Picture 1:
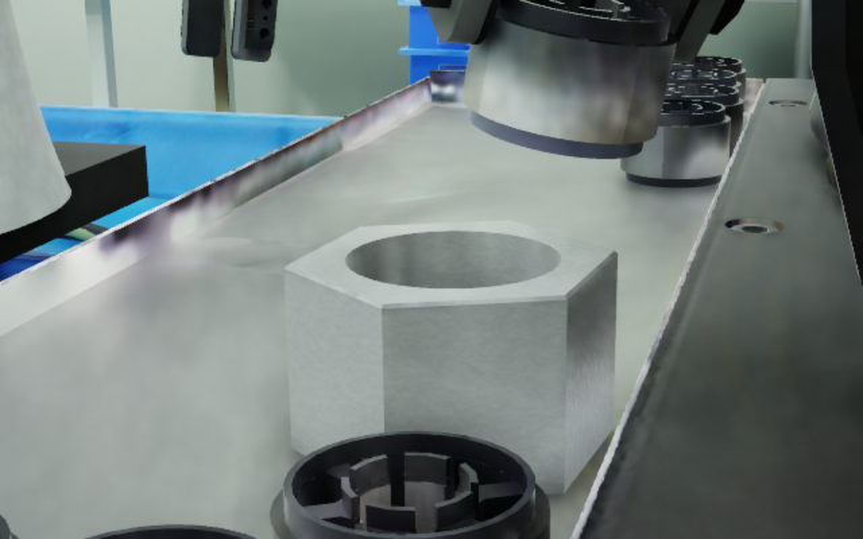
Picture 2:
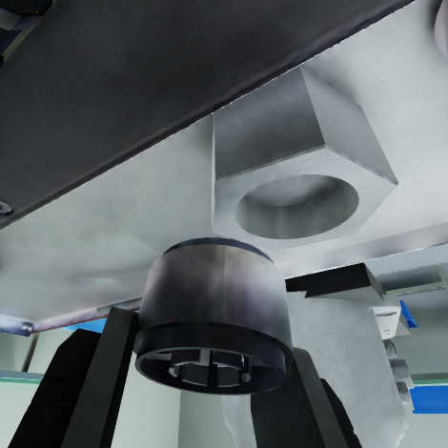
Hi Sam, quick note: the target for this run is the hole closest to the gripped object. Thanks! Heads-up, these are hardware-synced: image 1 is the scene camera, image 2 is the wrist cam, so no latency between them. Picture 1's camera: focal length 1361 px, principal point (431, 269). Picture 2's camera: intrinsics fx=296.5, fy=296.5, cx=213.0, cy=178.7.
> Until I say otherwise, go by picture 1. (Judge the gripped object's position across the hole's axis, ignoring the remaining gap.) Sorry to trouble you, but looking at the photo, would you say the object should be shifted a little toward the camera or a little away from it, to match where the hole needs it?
toward

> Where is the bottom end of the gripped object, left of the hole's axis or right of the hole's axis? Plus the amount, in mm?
right, 18.2 mm

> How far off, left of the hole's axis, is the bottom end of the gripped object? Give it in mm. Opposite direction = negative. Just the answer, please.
-18.2

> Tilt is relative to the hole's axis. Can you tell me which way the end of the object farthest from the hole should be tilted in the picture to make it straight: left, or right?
Left

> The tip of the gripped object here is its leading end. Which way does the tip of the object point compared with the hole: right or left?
Left

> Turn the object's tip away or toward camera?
toward

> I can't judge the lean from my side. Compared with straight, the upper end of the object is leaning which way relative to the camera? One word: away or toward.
toward

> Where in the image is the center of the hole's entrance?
(453, 257)

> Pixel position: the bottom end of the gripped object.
(555, 130)

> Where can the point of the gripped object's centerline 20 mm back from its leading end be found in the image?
(577, 22)

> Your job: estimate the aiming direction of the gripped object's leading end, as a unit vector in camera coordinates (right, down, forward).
[-0.16, 0.92, 0.35]

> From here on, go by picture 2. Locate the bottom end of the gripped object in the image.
(217, 273)

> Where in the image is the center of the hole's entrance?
(294, 212)

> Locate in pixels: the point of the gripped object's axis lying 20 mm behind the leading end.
(211, 354)

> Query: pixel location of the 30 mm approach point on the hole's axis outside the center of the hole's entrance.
(315, 314)

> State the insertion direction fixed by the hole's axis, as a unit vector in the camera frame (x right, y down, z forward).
[0.00, -0.79, 0.62]

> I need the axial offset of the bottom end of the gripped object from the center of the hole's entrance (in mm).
19.4 mm

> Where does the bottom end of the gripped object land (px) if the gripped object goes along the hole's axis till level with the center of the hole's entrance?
(216, 212)

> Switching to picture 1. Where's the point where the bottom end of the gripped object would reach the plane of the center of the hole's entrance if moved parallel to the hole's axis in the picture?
(554, 234)
